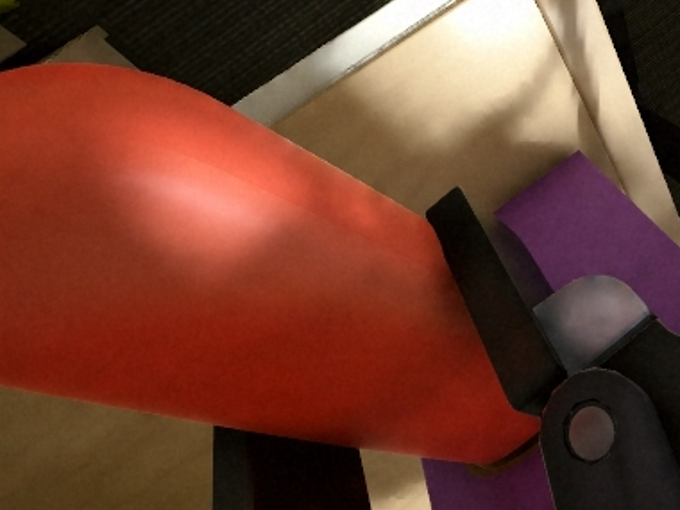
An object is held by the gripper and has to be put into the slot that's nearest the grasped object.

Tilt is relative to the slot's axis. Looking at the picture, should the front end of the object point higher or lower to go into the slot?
lower

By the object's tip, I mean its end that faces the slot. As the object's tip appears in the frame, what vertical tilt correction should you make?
Tip tilted down

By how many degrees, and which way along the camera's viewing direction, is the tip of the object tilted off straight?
5.6° away from the camera
